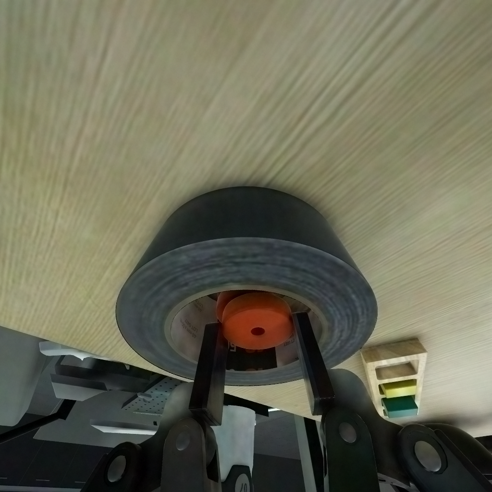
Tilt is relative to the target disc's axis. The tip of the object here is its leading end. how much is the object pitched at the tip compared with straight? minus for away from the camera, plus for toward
-1.9°

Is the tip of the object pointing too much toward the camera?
No

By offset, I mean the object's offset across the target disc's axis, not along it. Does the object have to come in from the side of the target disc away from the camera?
No

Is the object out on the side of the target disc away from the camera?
No

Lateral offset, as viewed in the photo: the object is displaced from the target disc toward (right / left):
Right
